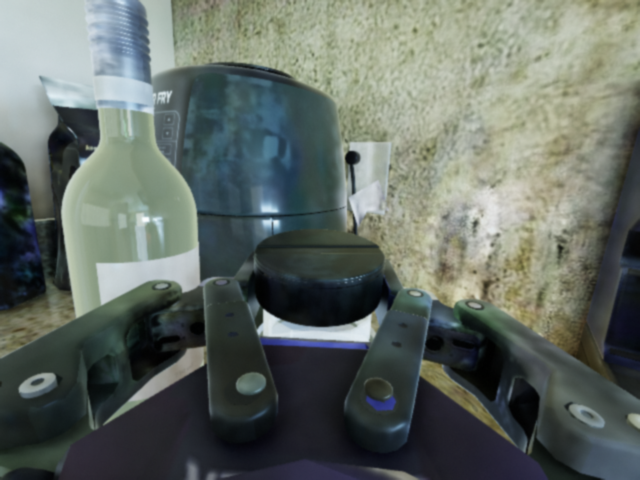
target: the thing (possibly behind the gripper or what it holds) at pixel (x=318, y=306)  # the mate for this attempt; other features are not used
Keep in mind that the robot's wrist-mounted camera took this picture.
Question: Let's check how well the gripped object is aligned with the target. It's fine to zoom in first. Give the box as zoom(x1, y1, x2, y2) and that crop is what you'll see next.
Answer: zoom(190, 200, 420, 430)
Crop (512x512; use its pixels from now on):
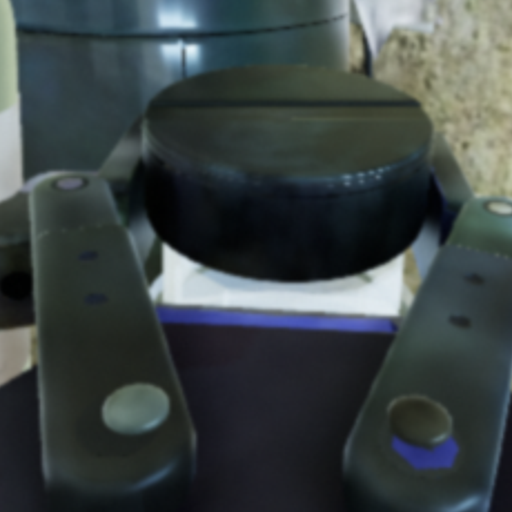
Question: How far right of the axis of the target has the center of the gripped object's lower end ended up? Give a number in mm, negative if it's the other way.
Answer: -0.5
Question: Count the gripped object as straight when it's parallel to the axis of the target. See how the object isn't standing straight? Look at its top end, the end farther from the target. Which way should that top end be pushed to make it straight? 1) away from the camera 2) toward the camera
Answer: 1
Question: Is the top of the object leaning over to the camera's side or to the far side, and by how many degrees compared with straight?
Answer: To the camera's side, 7 degrees.
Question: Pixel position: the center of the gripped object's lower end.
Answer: (285, 199)
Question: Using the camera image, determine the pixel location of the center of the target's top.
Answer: (286, 237)
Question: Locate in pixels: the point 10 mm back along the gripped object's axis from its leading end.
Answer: (287, 154)
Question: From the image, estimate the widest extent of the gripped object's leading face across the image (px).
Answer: 279
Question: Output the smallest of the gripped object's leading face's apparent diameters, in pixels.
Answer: 142
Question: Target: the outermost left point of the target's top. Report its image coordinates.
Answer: (165, 231)
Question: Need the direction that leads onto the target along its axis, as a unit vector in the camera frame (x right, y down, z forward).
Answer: [-0.05, 0.97, 0.23]
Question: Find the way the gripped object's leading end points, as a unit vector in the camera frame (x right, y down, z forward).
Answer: [-0.04, 0.93, 0.35]
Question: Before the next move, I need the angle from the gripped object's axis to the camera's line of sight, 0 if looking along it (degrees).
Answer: 60
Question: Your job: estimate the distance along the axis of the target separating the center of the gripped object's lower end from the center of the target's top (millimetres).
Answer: 8.2
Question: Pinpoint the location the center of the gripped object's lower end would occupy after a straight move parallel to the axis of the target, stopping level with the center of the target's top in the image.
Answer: (283, 236)
